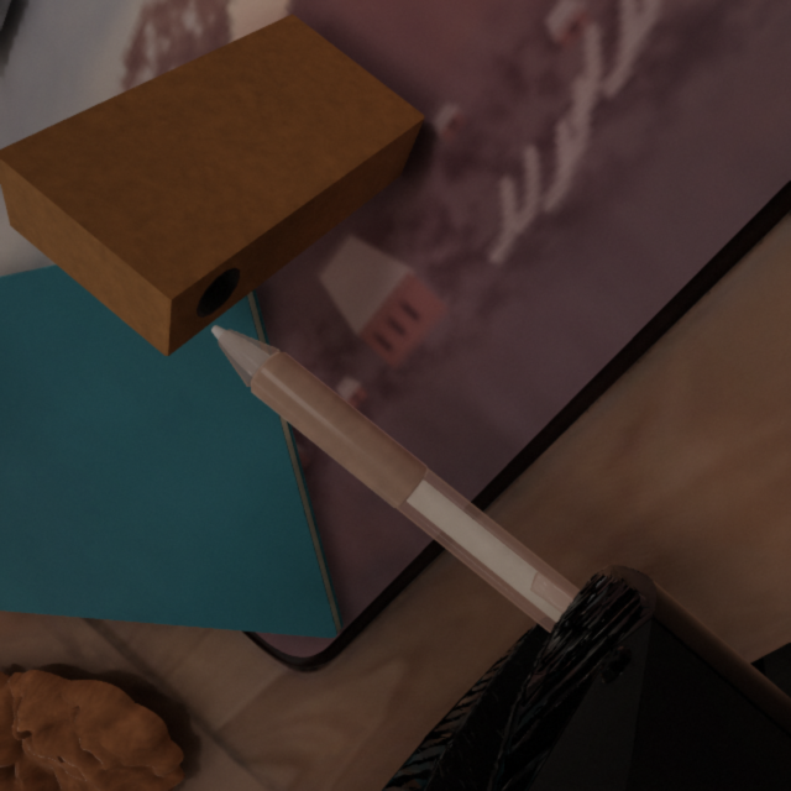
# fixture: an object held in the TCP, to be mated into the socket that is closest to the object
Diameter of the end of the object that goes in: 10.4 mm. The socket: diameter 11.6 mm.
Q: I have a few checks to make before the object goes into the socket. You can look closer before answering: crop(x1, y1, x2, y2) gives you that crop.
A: crop(90, 170, 390, 470)
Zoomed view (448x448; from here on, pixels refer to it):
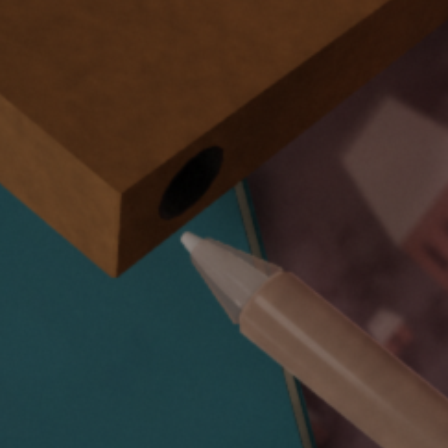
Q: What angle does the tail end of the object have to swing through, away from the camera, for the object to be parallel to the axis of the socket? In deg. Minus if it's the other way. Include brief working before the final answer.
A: If it were straight, the object would be seen about 70° from end-on
It's seen about 71° from end-on
Its tail end leans 71 - 70 = 1° away from the camera, so its leading end points toward the camera
=> -1
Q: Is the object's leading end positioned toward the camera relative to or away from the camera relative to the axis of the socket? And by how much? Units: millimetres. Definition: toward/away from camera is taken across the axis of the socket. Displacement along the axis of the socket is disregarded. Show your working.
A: Leading end at (184, 235), socket at (191, 183)
Gap along the axis ≈ 6.7 mm
Pushed straight in, it lands at (146, 204)
Its miss has a component of 20.3 px toward the camera
Scale that way ≈ 2.78 px/mm
Offset = 20.3 / 2.78 = 7.3 mm
=> Toward, 7.3 mm
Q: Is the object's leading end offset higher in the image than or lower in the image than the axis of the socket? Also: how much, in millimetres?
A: Lower, 6.2 mm
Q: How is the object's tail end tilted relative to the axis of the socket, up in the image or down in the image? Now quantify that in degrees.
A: Up, 1°
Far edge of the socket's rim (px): (202, 193)
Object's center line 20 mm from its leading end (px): (298, 328)
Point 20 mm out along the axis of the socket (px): (298, 271)
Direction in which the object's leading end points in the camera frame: [-0.78, -0.62, 0.07]
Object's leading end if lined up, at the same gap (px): (227, 212)
